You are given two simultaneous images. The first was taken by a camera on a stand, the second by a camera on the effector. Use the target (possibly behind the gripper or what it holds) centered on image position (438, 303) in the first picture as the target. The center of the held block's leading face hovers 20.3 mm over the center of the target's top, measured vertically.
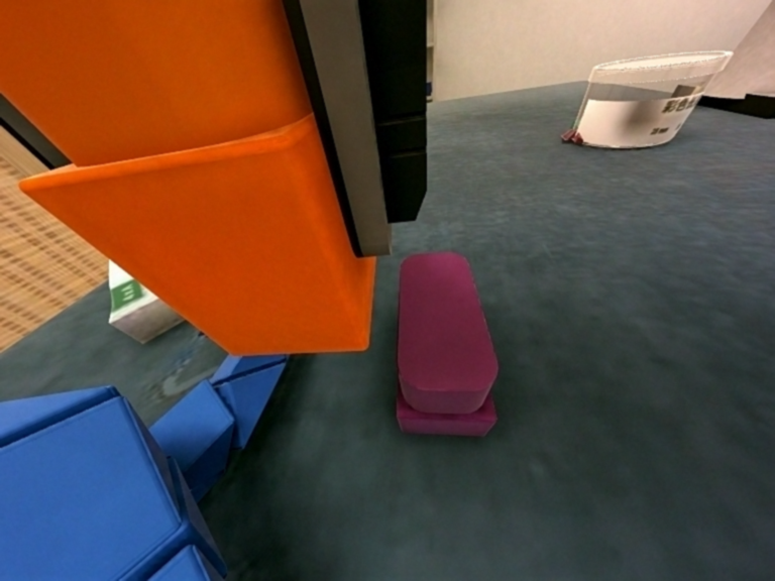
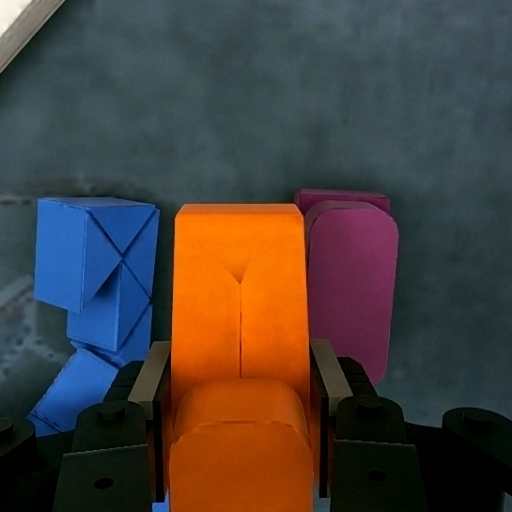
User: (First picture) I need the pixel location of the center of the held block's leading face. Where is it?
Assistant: (327, 261)
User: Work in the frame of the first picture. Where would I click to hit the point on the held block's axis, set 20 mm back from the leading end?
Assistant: (301, 199)
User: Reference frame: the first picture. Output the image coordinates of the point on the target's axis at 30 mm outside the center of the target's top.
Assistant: (442, 226)
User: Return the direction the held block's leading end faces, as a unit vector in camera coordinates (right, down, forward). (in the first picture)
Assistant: [0.14, 0.70, 0.70]
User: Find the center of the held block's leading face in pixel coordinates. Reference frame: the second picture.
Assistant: (241, 316)
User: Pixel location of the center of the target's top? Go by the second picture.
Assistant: (349, 302)
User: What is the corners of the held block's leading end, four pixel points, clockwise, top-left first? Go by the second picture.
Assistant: (182, 203), (297, 202), (295, 419), (188, 421)
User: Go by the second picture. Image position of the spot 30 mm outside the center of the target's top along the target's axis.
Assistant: (370, 334)
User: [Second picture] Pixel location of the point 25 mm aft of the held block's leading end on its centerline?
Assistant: (240, 349)
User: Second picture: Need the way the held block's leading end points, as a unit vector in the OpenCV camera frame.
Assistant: [-0.04, -0.19, 0.98]
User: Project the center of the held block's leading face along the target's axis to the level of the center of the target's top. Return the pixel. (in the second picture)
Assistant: (240, 295)
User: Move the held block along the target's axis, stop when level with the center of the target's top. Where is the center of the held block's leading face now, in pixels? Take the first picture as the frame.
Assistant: (344, 304)
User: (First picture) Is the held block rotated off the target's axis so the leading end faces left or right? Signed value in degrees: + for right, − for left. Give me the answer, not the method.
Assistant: 1
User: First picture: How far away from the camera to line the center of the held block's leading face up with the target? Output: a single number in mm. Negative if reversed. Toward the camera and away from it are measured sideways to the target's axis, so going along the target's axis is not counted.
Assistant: -7.5
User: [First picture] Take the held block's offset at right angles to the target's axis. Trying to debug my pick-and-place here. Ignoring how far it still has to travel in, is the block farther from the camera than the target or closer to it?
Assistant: Farther
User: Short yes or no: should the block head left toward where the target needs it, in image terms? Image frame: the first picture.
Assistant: No
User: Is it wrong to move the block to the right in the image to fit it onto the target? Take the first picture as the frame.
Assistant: No
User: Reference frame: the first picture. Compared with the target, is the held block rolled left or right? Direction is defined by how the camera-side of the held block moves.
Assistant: Right
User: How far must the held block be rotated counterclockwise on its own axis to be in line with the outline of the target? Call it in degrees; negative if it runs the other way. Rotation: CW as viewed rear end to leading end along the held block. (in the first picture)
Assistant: -3
